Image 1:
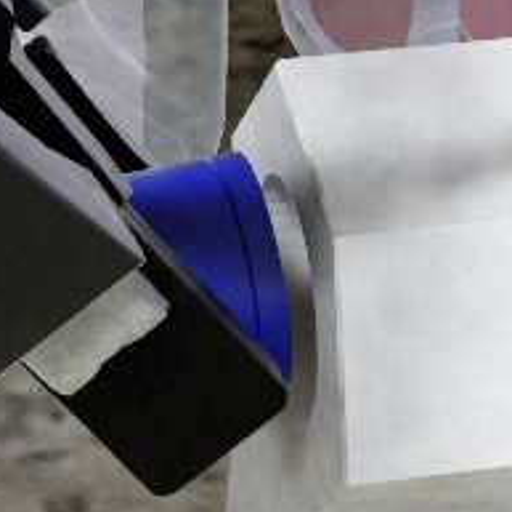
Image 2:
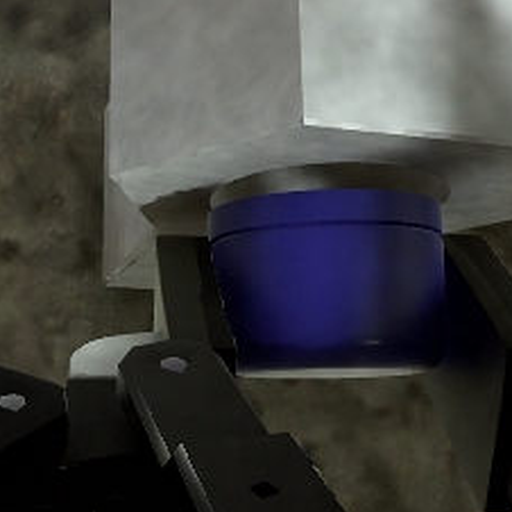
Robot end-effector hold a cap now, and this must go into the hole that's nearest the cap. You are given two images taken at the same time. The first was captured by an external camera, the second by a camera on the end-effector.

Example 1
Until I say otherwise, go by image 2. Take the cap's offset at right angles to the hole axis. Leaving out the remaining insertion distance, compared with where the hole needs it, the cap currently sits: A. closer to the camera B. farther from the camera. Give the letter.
A

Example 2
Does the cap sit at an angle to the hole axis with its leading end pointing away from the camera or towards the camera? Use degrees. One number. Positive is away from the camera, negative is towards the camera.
-5.3

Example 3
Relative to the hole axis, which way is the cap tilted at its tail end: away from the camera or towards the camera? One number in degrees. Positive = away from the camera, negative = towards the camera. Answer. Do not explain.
5.3

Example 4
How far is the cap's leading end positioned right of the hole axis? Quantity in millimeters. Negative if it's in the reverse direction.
-0.9
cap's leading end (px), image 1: (259, 270)
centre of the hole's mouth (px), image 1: (285, 301)
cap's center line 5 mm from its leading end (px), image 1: (222, 278)
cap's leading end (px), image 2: (322, 212)
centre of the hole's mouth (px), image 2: (328, 199)
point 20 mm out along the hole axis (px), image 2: (334, 340)
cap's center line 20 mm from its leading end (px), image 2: (329, 359)
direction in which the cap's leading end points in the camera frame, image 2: [-0.01, -0.98, 0.19]
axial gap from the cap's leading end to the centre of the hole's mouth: 3.1 mm
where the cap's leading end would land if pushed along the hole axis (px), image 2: (321, 191)
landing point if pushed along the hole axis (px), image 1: (282, 268)

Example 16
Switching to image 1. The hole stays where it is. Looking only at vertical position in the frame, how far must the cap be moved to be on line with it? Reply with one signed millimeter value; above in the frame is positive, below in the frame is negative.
-4.3 mm

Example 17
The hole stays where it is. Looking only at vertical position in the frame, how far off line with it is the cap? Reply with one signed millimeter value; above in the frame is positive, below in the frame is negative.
+4.3 mm

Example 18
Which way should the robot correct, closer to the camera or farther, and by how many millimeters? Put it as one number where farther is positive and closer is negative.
+0.8 mm

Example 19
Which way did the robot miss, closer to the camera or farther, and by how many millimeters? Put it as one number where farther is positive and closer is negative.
-0.8 mm
